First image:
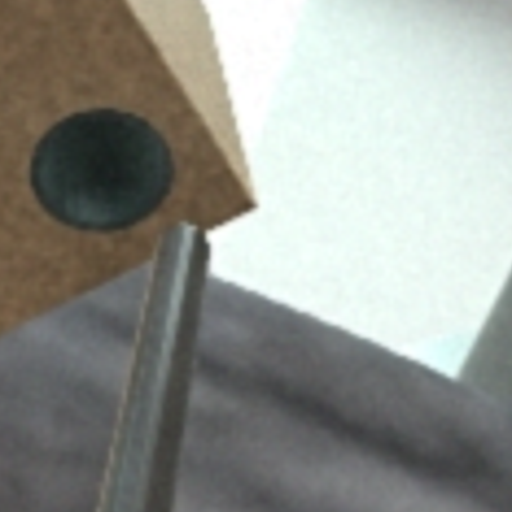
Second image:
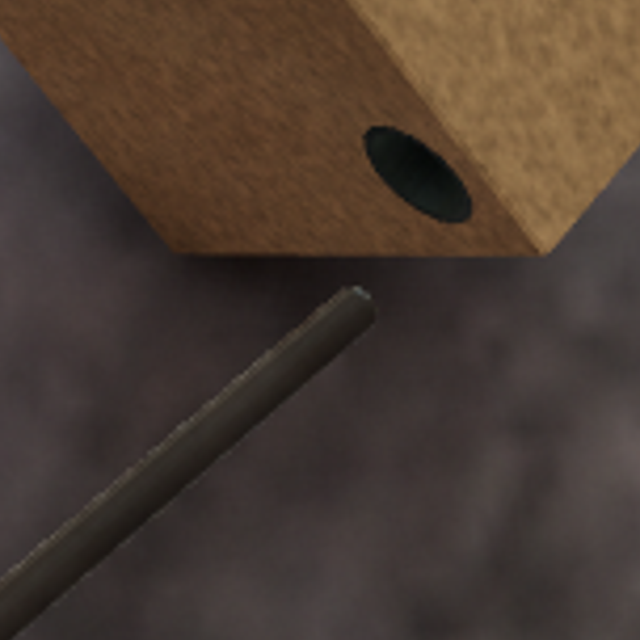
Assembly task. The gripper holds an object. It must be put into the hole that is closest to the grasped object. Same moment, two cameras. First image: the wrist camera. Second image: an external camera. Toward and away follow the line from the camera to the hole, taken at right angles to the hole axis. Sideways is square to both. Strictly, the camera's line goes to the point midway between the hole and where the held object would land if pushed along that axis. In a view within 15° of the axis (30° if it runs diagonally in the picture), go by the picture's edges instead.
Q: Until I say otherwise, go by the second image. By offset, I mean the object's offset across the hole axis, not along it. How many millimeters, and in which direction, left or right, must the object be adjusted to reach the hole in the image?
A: 3.6 mm, left

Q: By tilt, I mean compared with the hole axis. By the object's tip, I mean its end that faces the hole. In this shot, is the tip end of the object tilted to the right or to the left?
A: It's tilted to the right.

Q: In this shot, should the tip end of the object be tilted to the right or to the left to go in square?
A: It should be tilted to the left.

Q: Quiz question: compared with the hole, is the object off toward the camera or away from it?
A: Toward it

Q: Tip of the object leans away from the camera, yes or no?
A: No

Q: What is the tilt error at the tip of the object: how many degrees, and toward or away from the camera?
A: 6° toward the camera

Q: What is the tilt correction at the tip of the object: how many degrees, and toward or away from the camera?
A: 6° away from the camera
